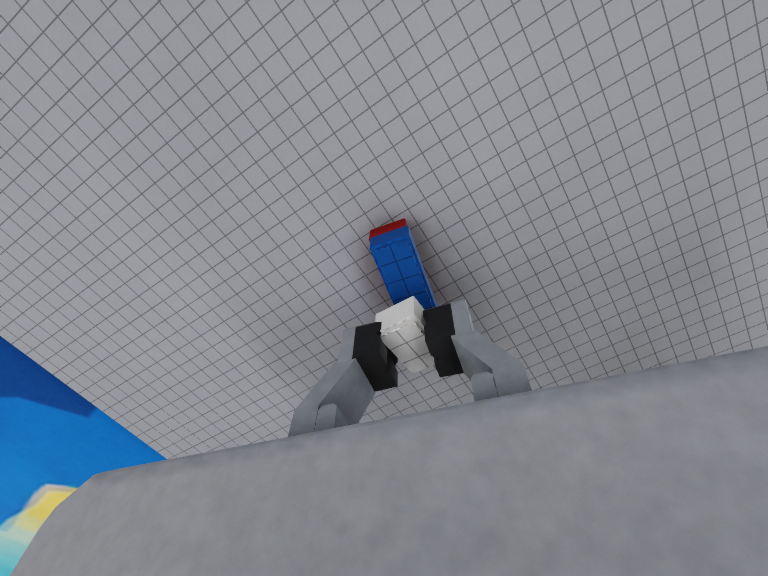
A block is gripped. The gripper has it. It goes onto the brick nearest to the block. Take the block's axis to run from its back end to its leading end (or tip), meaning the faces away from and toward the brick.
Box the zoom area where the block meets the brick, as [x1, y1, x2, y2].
[310, 210, 510, 410]
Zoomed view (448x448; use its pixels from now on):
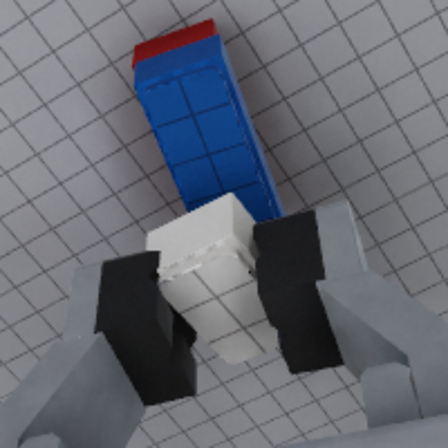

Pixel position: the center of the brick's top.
[223, 192]

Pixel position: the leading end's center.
[228, 260]

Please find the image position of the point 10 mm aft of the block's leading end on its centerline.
[230, 305]

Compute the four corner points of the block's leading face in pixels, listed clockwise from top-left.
[146, 233], [231, 191], [306, 286], [225, 321]

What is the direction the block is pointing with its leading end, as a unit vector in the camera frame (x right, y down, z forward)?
[0.03, -0.61, 0.79]

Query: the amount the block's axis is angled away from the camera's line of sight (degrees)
43°

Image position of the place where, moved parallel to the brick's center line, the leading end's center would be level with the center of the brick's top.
[224, 208]

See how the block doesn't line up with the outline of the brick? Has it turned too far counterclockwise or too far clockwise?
counterclockwise

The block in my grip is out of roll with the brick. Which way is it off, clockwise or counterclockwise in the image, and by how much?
Counterclockwise, by 13°.

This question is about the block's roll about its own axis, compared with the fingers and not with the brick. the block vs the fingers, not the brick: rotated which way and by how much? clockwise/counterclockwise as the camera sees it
counterclockwise, 14°

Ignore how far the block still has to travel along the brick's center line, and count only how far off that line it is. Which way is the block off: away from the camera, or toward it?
away

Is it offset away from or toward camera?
Away

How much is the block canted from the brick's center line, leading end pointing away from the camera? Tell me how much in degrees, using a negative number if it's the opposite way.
-8

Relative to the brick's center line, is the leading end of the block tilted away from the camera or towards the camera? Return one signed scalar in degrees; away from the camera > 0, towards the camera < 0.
-8

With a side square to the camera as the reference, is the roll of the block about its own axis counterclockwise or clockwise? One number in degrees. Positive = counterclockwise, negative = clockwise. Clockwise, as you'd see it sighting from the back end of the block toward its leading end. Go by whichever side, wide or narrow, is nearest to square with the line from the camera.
30

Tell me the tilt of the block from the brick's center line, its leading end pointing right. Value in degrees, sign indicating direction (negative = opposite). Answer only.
1
